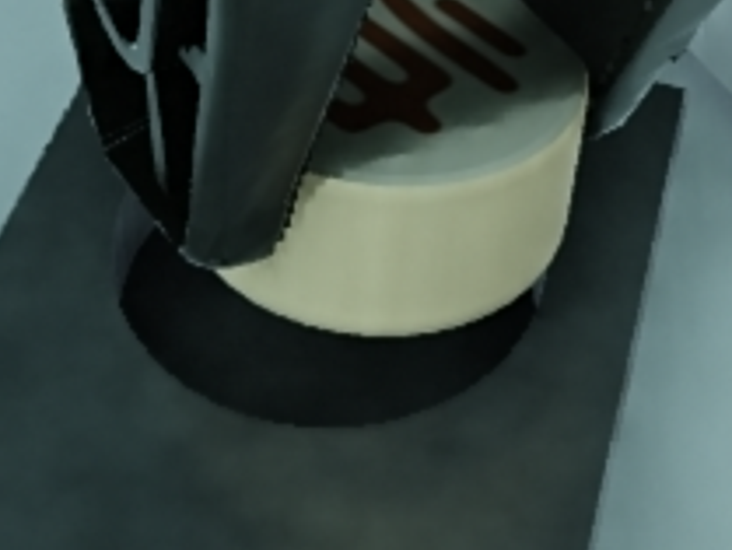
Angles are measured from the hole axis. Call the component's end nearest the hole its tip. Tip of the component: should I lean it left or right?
Right.
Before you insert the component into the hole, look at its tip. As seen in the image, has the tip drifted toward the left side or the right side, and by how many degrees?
The left side, 2 degrees
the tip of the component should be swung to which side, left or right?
right
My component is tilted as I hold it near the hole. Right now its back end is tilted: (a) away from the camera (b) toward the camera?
a
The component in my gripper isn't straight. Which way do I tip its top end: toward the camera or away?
Toward the camera.
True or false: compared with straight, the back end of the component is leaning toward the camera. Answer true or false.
false
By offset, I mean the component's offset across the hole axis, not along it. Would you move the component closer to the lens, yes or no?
No
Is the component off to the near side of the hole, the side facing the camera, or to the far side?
near
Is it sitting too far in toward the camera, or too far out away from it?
Too far in toward the camera
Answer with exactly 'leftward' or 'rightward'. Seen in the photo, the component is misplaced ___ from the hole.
rightward
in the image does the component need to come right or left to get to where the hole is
left
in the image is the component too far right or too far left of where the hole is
too far right
